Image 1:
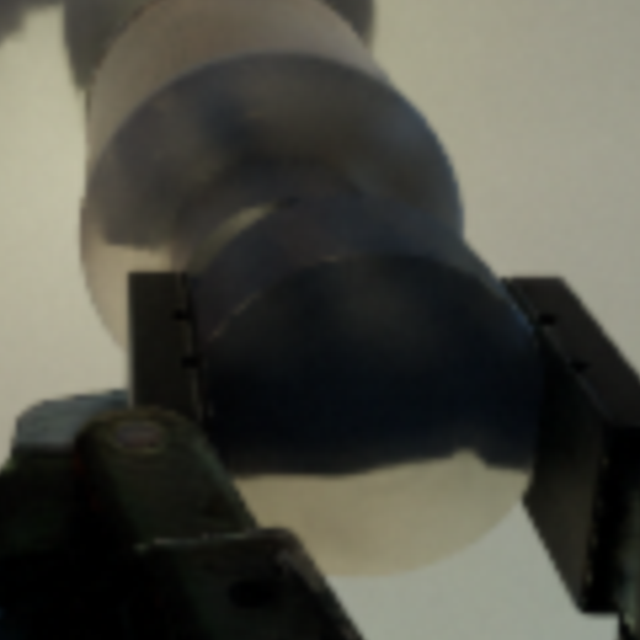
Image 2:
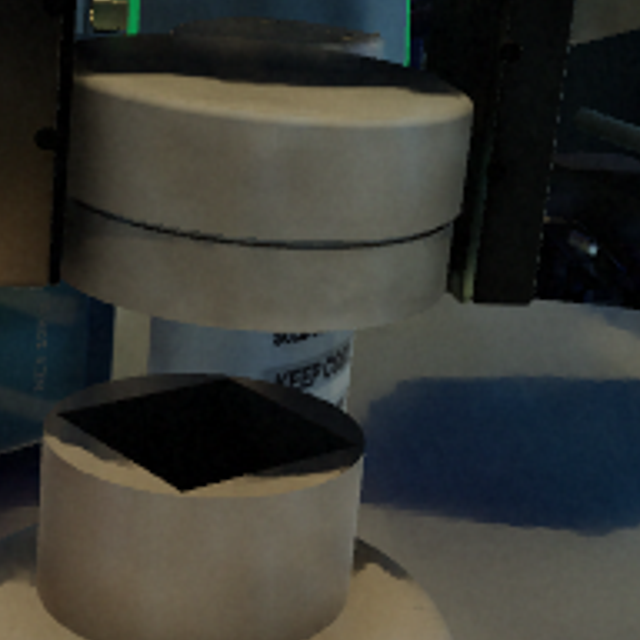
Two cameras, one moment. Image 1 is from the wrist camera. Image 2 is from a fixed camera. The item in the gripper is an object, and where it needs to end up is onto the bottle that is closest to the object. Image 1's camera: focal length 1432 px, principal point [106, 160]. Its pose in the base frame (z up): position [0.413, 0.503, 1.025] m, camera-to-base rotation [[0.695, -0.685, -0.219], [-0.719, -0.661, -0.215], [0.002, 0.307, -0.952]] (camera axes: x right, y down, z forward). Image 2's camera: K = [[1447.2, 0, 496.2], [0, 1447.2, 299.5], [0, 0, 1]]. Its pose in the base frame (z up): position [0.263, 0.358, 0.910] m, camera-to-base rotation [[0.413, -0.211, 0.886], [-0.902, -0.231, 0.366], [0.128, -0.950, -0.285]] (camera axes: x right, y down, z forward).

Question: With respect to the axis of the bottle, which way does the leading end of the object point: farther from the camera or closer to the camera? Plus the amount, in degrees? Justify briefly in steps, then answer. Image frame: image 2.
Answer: If it were straight, the object would be seen about 74° from end-on
It's seen about 73° from end-on
Its rear end leans 74 - 73 = 1° closer to the camera, so its leading end points farther from the camera
=> Farther, 1 degree
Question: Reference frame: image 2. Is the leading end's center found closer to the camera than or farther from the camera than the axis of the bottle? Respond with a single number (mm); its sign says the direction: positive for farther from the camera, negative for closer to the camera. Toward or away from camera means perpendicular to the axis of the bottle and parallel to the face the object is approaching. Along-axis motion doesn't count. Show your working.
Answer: Image 2: leading end at [251, 264], bottle at [207, 429]
Image 1: leading end at [341, 344], bottle at [293, 311]
Let g be the gap along the axis, d the offset away from image 2's camera, and s the offset to the right in image 2
s ≈ 2.9 mm
In image 2 it looks 16.3 mm out along the axis: 0.92 g + 0.39 d = 16.3
In image 1 it looks 5.3 mm out along the axis: 0.42 g - 0.79 d + 0.44 s = 5.3
Solving: g = 16.2 mm, d = 3.5 mm
=> 3.5
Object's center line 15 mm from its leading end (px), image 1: [362, 405]
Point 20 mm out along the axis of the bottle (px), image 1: [315, 381]
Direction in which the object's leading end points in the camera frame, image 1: [0.00, -0.33, 0.95]
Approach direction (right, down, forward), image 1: [0.00, -0.31, 0.95]
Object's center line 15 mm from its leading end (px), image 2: [264, 113]
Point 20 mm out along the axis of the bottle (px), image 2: [222, 233]
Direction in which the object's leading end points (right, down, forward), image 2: [-0.13, 0.94, 0.30]
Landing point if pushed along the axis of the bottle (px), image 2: [238, 417]
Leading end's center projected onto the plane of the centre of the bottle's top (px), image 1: [321, 290]
